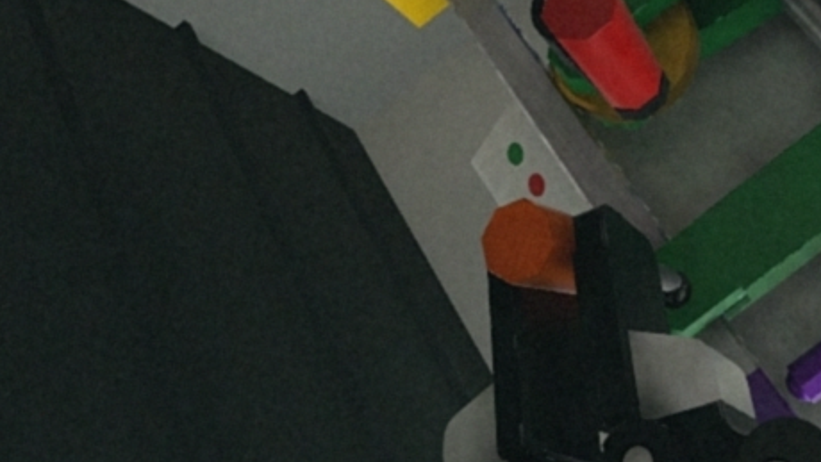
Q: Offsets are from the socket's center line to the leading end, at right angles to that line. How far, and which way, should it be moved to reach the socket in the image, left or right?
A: 4.4 mm left

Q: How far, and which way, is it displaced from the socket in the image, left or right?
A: 4.4 mm right

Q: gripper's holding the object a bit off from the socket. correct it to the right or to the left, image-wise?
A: to the left

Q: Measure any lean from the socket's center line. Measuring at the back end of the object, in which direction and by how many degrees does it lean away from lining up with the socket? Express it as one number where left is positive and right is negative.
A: +9°

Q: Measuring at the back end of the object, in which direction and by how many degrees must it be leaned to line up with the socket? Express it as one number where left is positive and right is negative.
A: -9°

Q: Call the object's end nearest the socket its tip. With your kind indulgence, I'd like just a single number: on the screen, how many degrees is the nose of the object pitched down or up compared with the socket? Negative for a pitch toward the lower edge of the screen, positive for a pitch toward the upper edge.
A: +2°

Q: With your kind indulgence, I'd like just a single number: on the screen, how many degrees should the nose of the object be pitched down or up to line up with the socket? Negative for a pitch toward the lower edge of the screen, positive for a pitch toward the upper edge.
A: -2°
